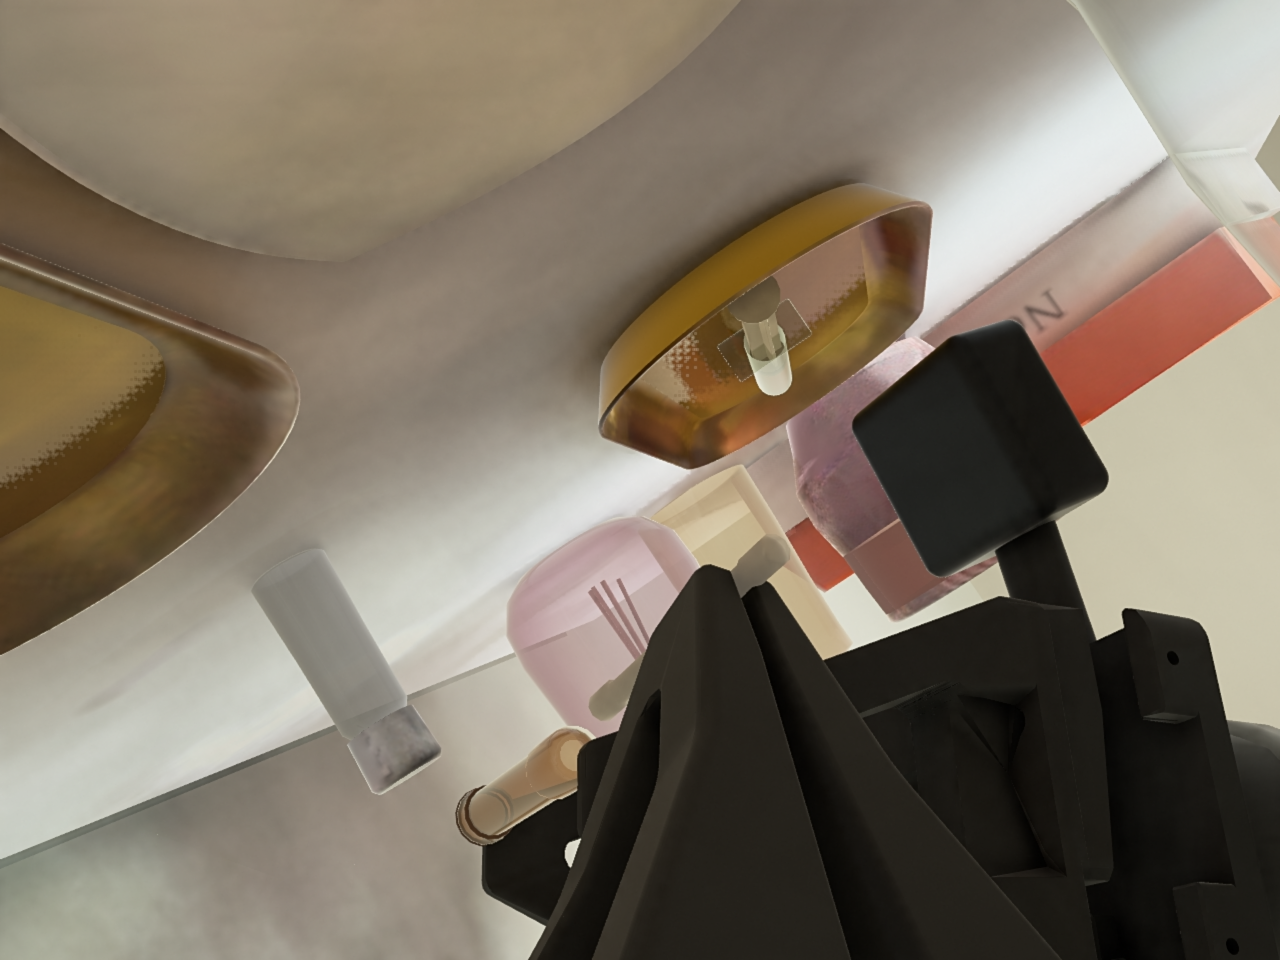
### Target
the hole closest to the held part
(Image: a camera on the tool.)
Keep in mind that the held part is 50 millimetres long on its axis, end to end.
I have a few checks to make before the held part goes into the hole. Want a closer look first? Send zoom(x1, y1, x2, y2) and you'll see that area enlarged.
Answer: zoom(430, 620, 670, 860)
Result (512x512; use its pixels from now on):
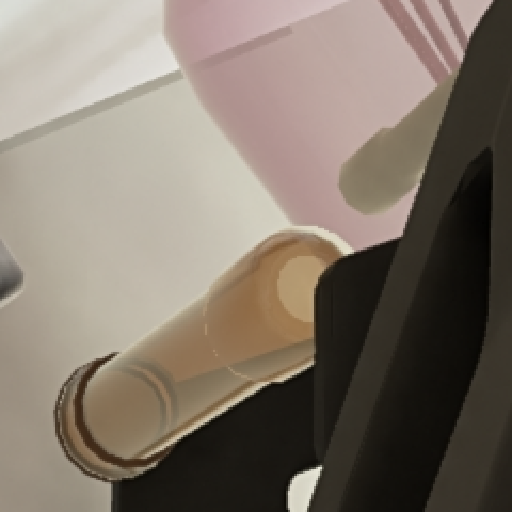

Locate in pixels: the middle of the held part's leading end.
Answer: (367, 185)

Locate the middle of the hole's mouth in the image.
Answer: (308, 289)

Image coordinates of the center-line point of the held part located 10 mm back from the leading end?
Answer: (427, 130)

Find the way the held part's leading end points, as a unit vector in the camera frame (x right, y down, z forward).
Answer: [-0.38, 0.46, 0.80]

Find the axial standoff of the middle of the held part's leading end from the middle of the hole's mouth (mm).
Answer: 24.6

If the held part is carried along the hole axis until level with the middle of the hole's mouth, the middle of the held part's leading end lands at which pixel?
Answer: (241, 299)

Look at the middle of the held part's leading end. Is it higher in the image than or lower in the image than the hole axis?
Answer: Lower

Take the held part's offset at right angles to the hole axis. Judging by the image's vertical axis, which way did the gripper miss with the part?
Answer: Down

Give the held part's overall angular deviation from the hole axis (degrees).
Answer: 0
